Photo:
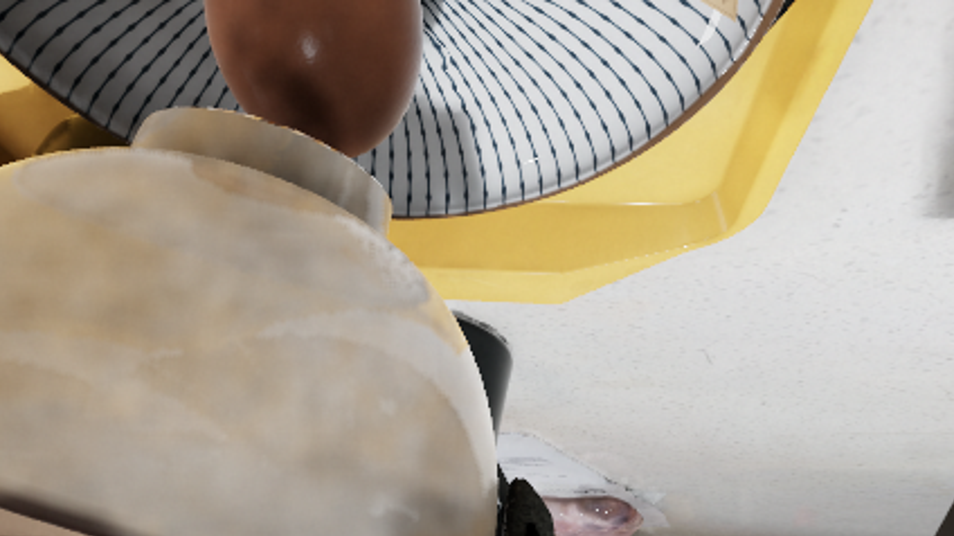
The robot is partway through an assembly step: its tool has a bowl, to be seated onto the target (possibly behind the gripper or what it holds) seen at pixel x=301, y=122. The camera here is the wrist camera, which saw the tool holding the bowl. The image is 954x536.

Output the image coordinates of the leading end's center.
(270, 170)
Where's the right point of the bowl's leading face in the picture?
(392, 209)
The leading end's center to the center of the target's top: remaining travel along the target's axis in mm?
15.1 mm
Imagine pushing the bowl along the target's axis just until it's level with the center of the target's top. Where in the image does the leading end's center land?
(283, 101)
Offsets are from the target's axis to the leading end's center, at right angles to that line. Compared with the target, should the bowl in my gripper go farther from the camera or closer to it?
It should go farther from the camera.
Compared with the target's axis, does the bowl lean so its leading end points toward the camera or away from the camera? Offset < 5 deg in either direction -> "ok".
Toward
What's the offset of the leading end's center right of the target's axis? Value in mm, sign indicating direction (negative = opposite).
-4.2
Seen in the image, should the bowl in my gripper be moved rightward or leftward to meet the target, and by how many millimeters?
Rightward, 4.2 mm
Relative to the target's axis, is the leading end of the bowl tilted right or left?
Right
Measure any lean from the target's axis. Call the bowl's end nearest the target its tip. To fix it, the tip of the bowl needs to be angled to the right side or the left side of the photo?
It needs to be angled to the left side.
